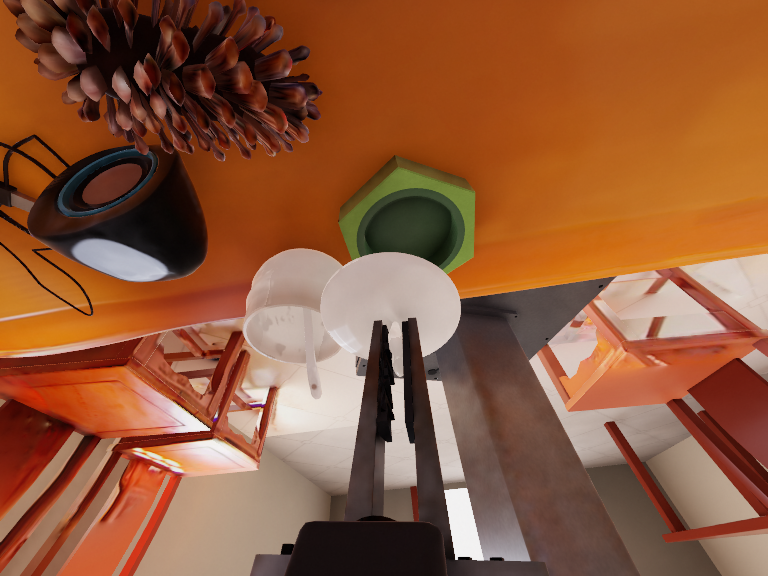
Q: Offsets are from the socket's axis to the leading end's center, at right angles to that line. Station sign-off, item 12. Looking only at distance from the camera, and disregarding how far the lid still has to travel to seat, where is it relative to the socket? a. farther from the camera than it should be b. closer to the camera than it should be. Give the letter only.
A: b
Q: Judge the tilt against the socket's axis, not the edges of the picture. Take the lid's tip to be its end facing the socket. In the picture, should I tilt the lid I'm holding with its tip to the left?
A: Yes
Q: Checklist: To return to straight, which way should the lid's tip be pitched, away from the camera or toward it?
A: The tip should be pitched 9° toward the camera.
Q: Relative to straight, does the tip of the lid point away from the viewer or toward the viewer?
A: away
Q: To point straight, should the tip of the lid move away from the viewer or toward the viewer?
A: toward
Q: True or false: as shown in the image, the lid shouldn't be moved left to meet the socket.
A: True
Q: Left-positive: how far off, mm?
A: 21.3 mm
